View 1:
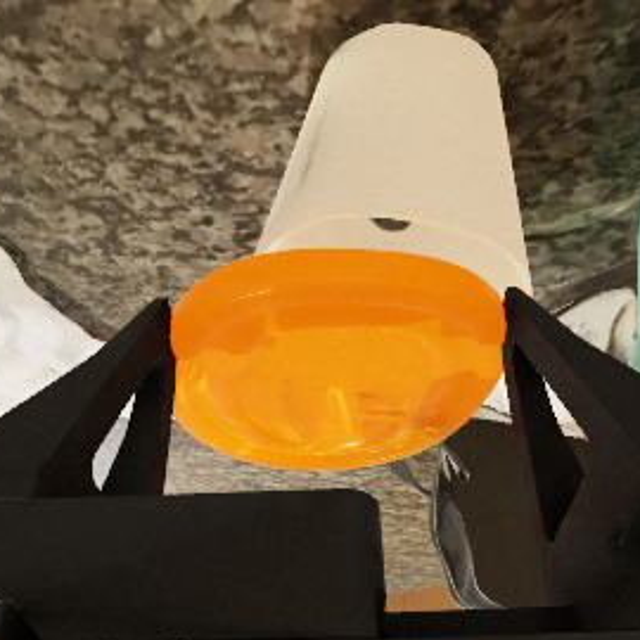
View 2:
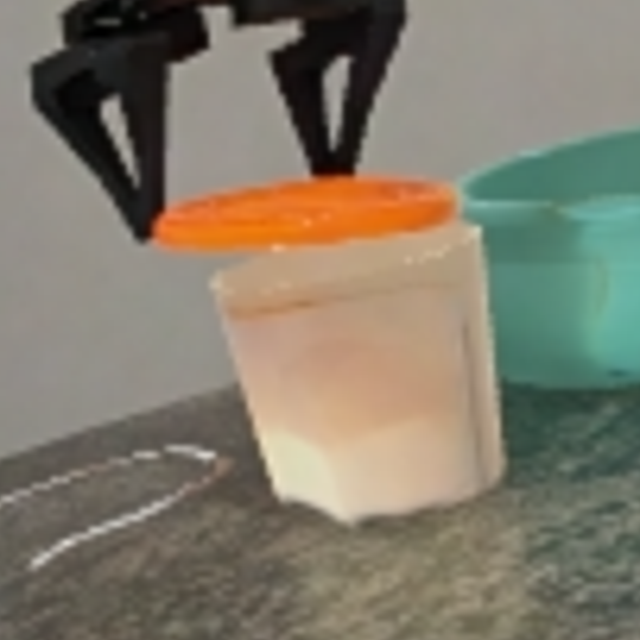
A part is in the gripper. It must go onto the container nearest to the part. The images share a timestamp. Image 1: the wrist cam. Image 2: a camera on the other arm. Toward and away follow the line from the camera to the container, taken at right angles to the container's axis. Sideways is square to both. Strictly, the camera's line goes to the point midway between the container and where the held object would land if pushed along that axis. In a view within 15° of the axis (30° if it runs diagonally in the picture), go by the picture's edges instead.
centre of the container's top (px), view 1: (370, 344)
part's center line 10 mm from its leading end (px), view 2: (303, 198)
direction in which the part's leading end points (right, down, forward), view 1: [-0.03, -0.90, 0.44]
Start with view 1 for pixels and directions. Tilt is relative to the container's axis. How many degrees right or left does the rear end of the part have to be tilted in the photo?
7° left.
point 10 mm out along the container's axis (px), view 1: (368, 370)
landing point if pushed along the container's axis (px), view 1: (331, 334)
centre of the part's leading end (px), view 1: (326, 375)
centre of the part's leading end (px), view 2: (303, 224)
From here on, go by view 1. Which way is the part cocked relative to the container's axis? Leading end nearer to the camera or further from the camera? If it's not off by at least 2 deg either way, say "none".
nearer
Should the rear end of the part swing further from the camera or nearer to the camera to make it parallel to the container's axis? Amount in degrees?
4 deg nearer
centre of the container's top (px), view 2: (344, 253)
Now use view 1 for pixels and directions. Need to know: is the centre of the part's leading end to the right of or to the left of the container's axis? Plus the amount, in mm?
13 mm left
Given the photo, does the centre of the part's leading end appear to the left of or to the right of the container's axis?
left
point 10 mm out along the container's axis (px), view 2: (340, 228)
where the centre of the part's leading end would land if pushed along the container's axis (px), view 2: (310, 264)
